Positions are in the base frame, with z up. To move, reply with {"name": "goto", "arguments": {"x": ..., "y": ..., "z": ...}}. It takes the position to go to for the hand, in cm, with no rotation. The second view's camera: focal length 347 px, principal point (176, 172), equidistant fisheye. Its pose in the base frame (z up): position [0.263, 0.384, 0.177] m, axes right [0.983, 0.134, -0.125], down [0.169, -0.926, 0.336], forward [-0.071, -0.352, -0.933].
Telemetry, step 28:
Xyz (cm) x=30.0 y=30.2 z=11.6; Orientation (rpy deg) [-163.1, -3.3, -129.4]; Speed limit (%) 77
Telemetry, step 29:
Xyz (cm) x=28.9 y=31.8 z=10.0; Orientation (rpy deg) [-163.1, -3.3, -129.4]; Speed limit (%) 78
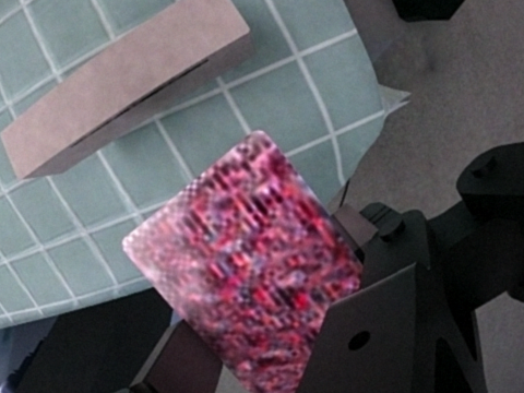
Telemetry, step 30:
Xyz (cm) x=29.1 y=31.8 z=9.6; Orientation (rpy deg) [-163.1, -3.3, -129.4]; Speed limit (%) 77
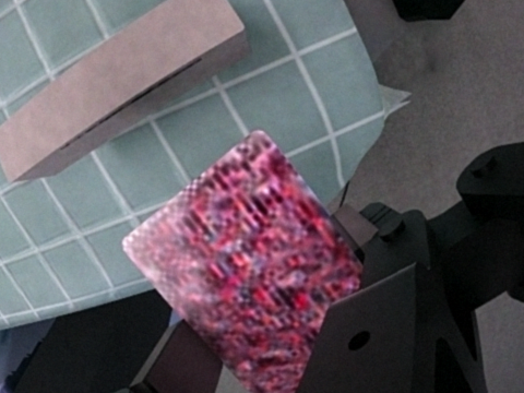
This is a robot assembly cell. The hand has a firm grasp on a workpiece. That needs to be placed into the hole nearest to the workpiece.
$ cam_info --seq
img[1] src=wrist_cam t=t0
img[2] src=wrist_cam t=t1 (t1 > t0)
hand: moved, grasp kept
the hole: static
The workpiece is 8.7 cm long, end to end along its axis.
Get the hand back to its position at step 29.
{"name": "goto", "arguments": {"x": 28.9, "y": 31.8, "z": 10.0}}
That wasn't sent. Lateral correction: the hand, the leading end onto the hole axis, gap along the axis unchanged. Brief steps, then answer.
Now at x=29.1 y=31.8 z=9.6
Move by x=-0.4 y=-0.5 z=-0.5
x: 29.1 - 0.4 = 28.7
y: 31.8 - 0.5 = 31.3
z: 9.6 - 0.5 = 9.1
Final answer: {"name": "goto", "arguments": {"x": 28.7, "y": 31.3, "z": 9.1}}
